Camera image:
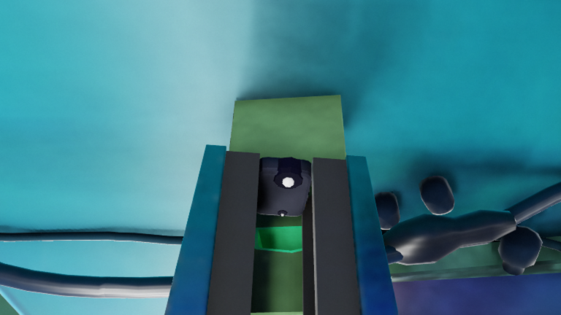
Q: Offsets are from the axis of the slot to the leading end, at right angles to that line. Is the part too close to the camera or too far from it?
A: Too far
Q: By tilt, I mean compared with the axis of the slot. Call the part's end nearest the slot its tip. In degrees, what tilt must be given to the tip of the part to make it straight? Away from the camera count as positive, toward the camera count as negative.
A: -3.1°
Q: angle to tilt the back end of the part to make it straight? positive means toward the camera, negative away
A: -3.1°
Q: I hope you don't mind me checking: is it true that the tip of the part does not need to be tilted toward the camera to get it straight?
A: No
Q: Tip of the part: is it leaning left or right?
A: Left.
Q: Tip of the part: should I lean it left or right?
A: Right.
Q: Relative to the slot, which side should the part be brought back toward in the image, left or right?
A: Right
